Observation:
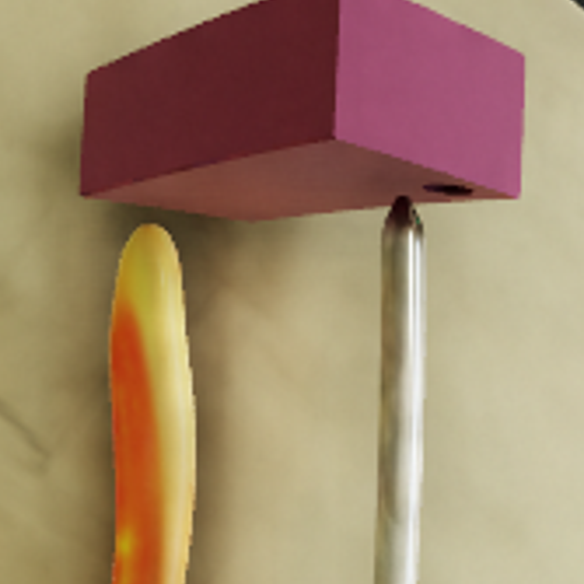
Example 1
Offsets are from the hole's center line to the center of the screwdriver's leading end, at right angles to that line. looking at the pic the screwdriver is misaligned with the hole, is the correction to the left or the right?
to the right
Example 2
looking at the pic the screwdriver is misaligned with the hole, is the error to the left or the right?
to the left
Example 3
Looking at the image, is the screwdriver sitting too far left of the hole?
Yes
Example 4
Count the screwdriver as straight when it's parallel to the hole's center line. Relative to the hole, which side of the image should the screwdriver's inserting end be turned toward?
Right
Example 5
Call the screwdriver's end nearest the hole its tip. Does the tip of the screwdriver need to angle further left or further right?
Further right
